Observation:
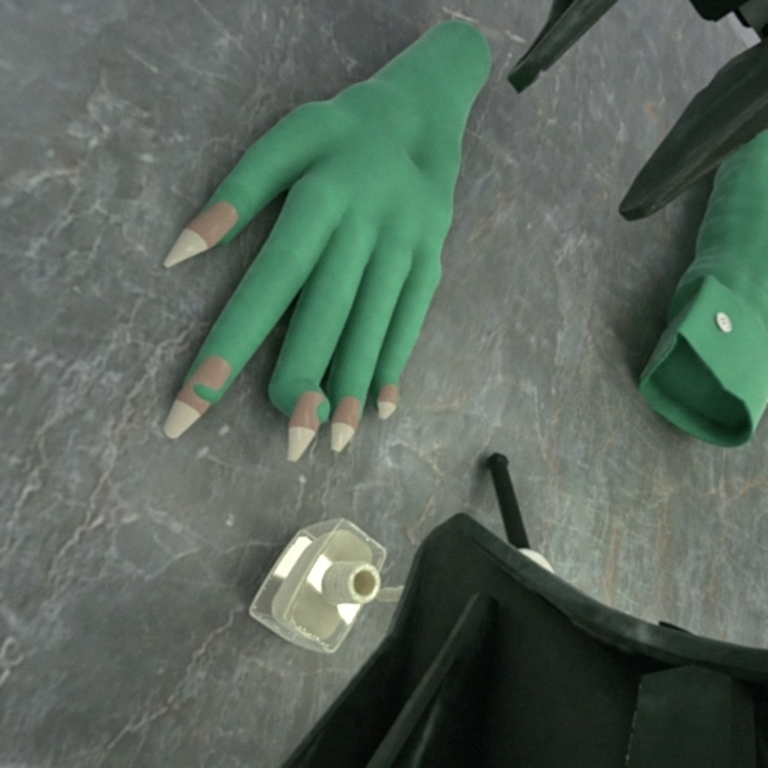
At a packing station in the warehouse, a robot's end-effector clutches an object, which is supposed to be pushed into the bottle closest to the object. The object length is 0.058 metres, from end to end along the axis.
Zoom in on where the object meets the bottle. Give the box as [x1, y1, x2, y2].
[330, 540, 430, 640]
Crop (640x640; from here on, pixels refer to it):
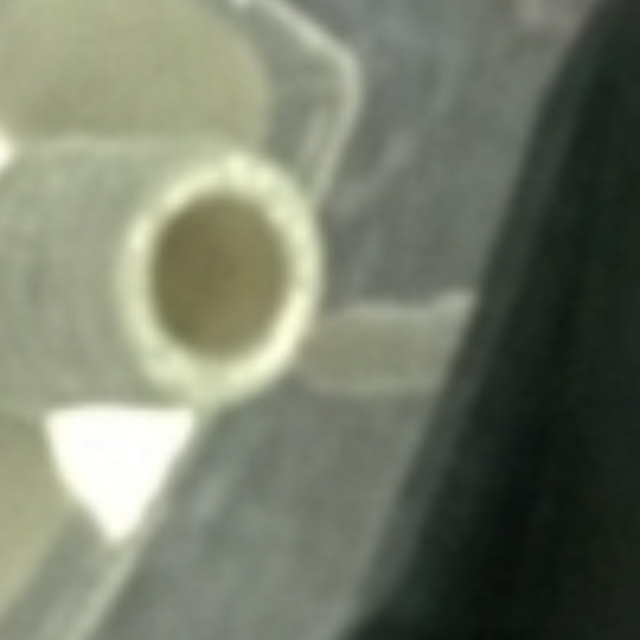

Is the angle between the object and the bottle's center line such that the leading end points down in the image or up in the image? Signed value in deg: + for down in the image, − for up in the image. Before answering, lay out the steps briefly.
Leading end at (315, 350)
10 mm back along its center line: (441, 346)
If it were straight, that would be at (454, 351)
The difference has a component of 4.6 px up in the image
At about 26.62 px/mm, that's 4.6 / 26.62 = 0.2 mm
Its back end leans asin(0.2 / 10) = 1° that way, so its leading end points down in the image
=> 1
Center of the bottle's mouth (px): (219, 274)
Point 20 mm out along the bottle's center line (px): (490, 269)
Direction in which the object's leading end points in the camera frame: [-0.51, 0.29, 0.81]
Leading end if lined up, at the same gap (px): (311, 273)
